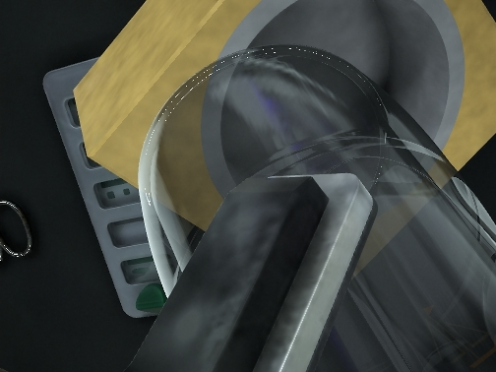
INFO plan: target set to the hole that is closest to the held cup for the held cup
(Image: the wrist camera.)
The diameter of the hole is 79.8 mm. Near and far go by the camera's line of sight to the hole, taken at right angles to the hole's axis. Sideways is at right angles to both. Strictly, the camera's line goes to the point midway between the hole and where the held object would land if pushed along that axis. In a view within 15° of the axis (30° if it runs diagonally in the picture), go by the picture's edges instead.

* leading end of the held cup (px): (269, 170)
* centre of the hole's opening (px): (341, 115)
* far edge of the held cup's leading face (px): (342, 234)
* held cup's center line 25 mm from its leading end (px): (296, 216)
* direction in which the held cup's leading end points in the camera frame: [-0.26, -0.51, 0.82]
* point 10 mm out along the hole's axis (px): (356, 127)
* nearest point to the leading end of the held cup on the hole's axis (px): (353, 124)
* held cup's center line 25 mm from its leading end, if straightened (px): (303, 212)
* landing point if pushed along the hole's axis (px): (260, 159)
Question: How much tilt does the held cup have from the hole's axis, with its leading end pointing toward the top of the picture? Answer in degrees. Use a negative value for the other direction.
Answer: 5
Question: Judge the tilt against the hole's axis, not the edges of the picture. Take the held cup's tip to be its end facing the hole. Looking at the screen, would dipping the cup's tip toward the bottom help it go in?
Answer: Yes
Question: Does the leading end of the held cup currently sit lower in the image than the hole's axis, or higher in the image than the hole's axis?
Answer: lower
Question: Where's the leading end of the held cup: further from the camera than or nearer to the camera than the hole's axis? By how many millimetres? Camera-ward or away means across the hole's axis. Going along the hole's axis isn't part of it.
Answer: 10.7 mm nearer
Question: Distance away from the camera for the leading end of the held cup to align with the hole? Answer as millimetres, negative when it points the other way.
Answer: 10.7
